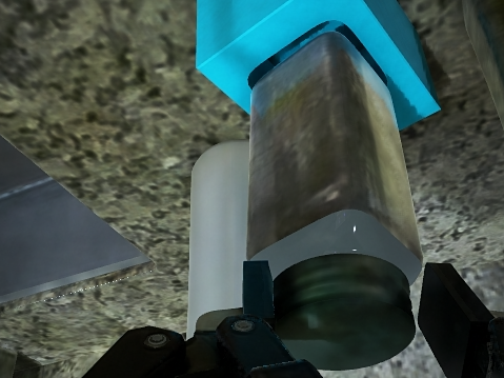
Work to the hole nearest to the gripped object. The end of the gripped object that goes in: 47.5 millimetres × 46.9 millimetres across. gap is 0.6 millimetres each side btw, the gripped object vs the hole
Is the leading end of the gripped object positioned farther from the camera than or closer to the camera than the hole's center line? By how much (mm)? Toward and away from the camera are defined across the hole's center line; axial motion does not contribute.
Closer, 0.6 mm
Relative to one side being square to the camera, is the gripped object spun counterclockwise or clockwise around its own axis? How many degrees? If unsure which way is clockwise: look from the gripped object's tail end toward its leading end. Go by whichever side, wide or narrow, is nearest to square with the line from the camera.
Counterclockwise, 30.8°
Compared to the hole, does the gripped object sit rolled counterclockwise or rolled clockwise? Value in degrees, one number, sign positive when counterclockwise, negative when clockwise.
2.7
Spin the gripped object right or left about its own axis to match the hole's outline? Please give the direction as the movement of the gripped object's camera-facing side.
Right
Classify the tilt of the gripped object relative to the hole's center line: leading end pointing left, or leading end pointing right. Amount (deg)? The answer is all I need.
Right, 1.0°
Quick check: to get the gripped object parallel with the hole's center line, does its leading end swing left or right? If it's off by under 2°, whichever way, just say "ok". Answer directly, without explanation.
ok
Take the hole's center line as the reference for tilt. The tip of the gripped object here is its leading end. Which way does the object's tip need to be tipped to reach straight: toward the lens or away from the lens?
Toward the lens, by 6.1°.
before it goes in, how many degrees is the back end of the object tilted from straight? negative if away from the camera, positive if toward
+6.1°
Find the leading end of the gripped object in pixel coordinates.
[320, 91]
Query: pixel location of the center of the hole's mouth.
[318, 82]
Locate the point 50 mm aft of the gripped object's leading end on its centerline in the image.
[330, 176]
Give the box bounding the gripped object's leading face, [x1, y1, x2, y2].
[243, 19, 395, 149]
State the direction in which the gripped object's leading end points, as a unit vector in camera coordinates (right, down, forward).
[-0.01, -0.79, 0.61]
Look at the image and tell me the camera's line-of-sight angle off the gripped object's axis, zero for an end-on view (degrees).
37.0°
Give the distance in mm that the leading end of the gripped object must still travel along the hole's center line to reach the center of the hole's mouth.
5.9 mm
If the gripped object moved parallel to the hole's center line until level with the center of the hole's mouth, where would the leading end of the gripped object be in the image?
[319, 81]
